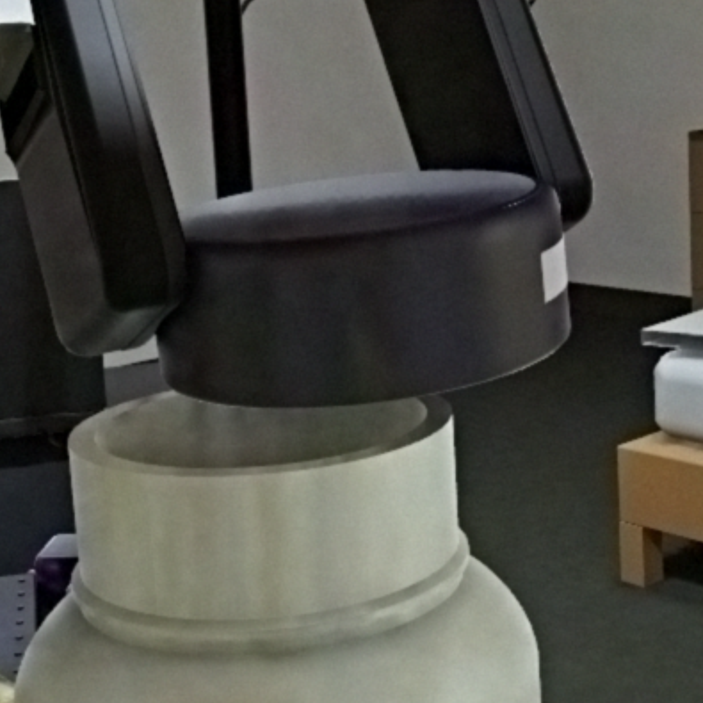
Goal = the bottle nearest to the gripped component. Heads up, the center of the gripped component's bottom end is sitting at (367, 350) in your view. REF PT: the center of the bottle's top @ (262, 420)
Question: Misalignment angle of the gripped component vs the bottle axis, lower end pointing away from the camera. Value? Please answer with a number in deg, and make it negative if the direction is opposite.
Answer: 2

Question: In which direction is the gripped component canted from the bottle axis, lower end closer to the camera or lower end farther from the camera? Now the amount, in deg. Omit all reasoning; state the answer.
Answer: Farther, 2°

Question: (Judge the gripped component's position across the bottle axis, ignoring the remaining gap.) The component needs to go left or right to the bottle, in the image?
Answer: Left

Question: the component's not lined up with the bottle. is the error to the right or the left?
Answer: to the right

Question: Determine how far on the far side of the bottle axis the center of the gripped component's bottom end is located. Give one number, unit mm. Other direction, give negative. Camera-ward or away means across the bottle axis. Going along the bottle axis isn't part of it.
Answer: 5.5
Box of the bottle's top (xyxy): [66, 375, 450, 476]
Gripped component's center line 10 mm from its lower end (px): (355, 250)
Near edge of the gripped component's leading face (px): (379, 405)
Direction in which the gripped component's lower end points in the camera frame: [0.10, 0.97, 0.21]
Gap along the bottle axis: 4.9 mm
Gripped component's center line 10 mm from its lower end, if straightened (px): (361, 249)
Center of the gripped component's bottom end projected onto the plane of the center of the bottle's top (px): (370, 398)
